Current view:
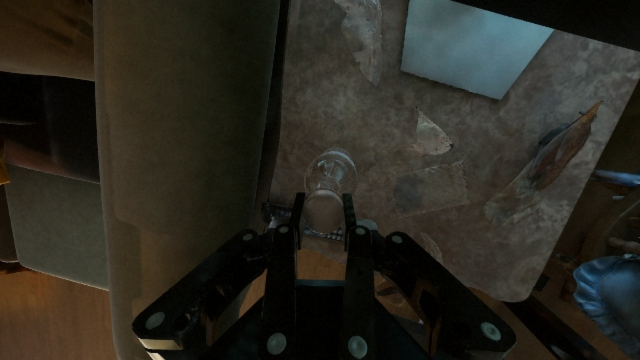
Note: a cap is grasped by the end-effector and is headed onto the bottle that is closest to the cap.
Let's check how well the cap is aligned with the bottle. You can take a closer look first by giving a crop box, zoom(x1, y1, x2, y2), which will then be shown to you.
zoom(290, 150, 390, 250)
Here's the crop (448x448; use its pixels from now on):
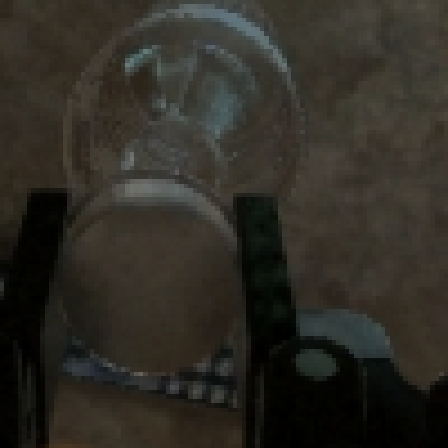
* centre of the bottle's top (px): x=172, y=181
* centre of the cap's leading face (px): x=152, y=257
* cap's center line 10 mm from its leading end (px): x=146, y=279
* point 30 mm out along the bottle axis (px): x=161, y=222
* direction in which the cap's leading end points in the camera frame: [0.10, -0.20, 0.97]
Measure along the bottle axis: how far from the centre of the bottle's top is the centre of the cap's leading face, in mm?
Hard to tell at this size: about 48 to 71 mm. A closer look would settle it.
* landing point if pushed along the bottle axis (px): x=176, y=163
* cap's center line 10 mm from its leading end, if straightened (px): x=146, y=280
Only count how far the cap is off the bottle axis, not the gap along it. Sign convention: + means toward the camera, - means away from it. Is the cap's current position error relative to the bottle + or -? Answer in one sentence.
The error is +.
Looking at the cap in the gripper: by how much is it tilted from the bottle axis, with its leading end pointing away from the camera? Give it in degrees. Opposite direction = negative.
1
